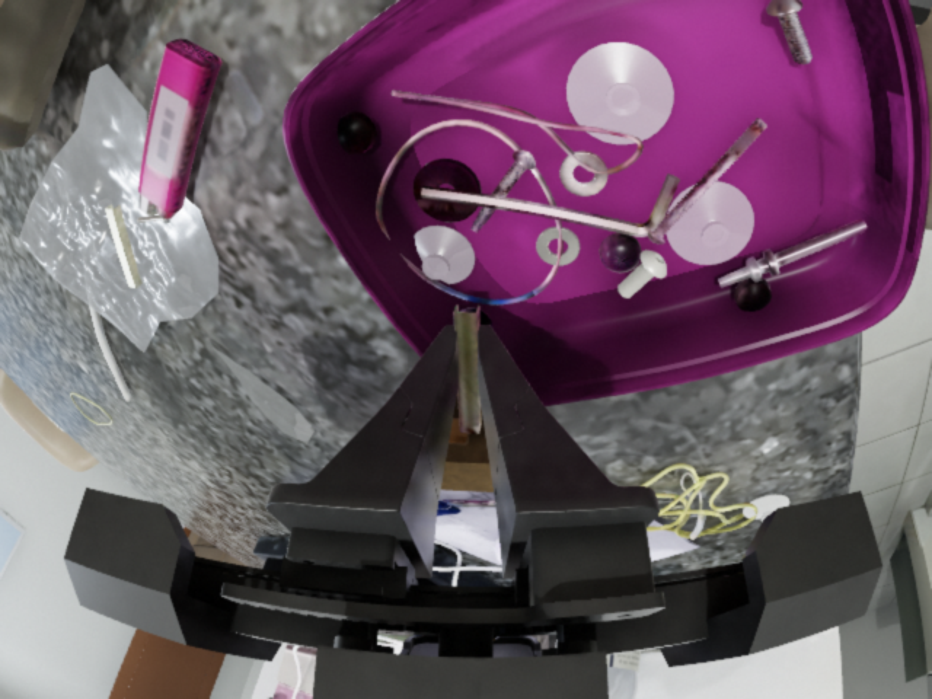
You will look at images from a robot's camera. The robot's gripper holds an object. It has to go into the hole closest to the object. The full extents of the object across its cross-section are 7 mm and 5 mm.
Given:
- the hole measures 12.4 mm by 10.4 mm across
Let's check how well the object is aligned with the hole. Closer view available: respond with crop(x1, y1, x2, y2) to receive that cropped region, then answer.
crop(390, 360, 540, 510)
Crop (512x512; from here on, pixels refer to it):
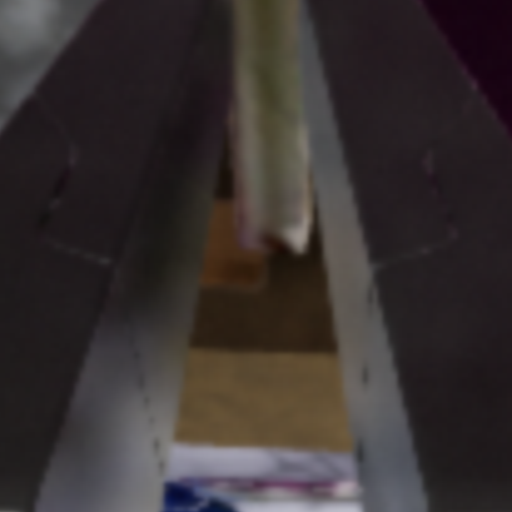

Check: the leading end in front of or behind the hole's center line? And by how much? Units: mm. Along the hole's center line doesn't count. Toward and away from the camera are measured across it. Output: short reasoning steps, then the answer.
Leading end at (273, 235), hole at (204, 243)
Gap along the axis ≈ 1.2 mm
Pushed straight in, it lands at (274, 241)
Its miss has a component of 5.6 px toward the viewer
Scale that way ≈ 7.63 px/mm
Offset = 5.6 / 7.63 = 0.7 mm
Answer: 0.7 mm in front

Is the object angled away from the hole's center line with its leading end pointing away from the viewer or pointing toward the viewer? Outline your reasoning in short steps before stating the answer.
Leading end at (273, 235)
20 mm back along its center line: (269, 86)
If it were straight, that would be at (264, 110)
The difference has a component of 25.9 px away from the viewer
At about 7.83 px/mm, that's 25.9 / 7.83 = 3.3 mm
Its tail end leans asin(3.3 / 20) = 9° that way, so its leading end points toward the viewer
Answer: toward

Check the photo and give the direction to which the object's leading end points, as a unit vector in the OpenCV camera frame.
[0.03, 0.83, 0.56]
